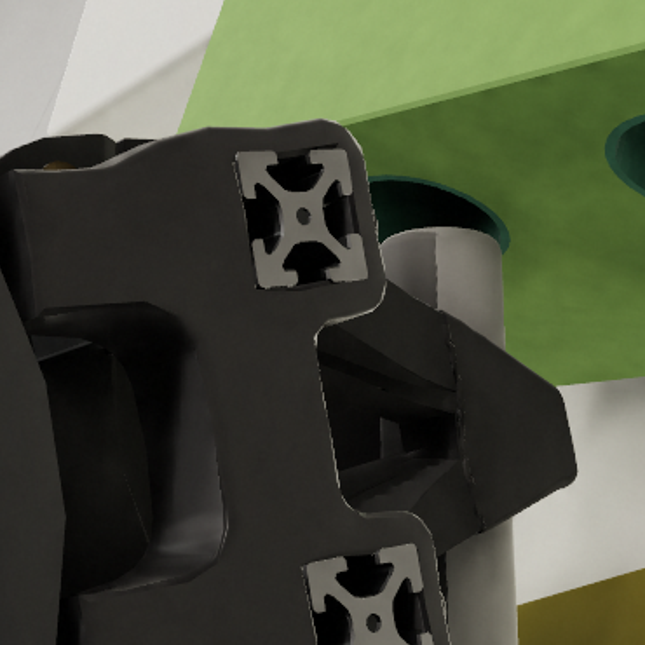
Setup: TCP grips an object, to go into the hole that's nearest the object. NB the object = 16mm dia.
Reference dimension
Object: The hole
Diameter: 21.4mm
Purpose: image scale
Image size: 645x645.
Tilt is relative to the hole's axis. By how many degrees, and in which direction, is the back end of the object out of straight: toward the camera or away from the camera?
9°, away from the camera

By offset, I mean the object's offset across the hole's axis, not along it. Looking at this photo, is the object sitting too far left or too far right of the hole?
It's sitting too far right.

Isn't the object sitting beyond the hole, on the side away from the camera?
No

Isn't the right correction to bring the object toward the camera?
No

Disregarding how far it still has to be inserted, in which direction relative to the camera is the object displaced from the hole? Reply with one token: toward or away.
toward

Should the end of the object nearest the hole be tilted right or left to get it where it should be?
right

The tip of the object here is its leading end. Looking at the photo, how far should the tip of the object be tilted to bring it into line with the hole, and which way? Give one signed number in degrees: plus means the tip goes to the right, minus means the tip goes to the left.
17°
